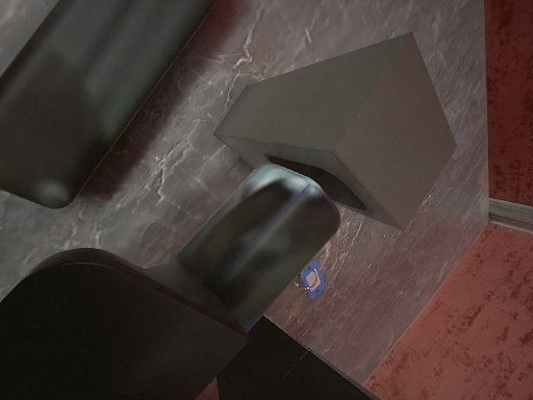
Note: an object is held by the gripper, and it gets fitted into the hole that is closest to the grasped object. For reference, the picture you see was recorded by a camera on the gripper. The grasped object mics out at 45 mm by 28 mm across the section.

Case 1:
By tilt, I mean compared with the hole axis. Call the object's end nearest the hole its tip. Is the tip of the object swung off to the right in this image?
Yes.

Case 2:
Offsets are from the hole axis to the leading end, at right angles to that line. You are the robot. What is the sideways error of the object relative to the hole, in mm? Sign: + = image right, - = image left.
-2 mm

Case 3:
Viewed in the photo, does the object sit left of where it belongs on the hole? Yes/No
Yes

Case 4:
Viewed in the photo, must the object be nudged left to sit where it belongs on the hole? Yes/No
No

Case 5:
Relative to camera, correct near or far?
Far

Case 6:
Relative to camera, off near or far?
Near

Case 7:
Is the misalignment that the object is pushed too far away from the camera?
No
